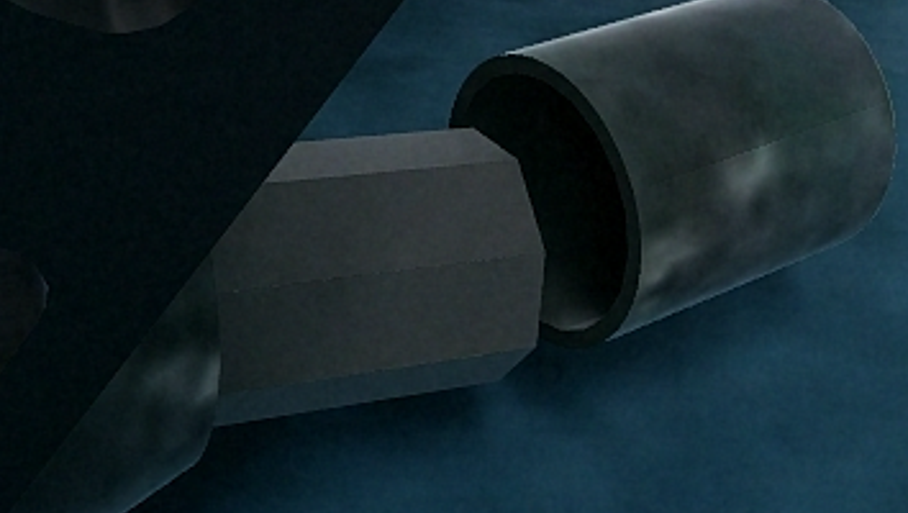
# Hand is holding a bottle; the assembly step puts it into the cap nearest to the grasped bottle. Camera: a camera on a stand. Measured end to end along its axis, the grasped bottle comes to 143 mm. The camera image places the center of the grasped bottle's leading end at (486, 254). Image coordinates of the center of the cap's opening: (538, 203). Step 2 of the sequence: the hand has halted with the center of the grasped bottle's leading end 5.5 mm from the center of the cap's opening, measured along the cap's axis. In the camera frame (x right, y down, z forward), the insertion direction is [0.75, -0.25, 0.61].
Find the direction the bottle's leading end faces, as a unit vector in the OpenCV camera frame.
[0.86, -0.08, 0.50]
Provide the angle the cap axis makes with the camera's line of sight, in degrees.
55°
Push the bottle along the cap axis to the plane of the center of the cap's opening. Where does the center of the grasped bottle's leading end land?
(535, 236)
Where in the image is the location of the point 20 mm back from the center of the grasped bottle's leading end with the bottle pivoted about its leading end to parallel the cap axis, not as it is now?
(293, 323)
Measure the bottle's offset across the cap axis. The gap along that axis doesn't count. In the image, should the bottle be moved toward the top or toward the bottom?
Top
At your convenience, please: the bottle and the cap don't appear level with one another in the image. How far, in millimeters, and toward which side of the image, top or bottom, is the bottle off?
Toward the bottom, 3 mm
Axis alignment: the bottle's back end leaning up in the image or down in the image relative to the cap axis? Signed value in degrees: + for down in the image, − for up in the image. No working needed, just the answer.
-12
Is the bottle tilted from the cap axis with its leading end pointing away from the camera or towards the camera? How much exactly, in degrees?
towards, 7°
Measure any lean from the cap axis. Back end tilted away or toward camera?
away
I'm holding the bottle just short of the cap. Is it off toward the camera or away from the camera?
It's off away from the camera.
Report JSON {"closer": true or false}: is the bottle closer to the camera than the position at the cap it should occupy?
{"closer": false}
